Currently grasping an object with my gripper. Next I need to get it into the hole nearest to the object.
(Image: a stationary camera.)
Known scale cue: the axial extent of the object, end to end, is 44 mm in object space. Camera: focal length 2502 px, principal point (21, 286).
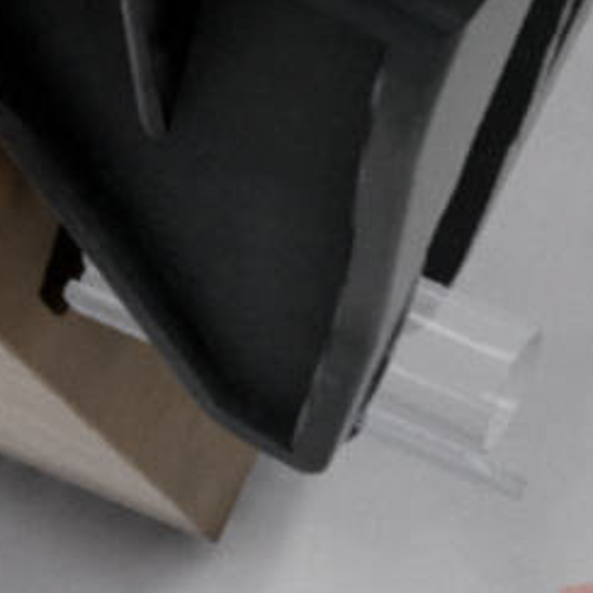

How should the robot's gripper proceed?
Swing the object's back end 4° toward the top of the picture and 3° nearer to the camera, pivoting on its leading end. Shift the object 2 mm nearer to the camera. Then push it straight in.
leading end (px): (105, 229)
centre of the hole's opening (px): (92, 218)
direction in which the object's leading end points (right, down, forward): [-0.85, -0.40, 0.36]
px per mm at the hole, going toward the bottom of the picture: 11.1
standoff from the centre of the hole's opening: 1 mm
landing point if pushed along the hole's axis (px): (98, 226)
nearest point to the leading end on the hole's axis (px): (100, 221)
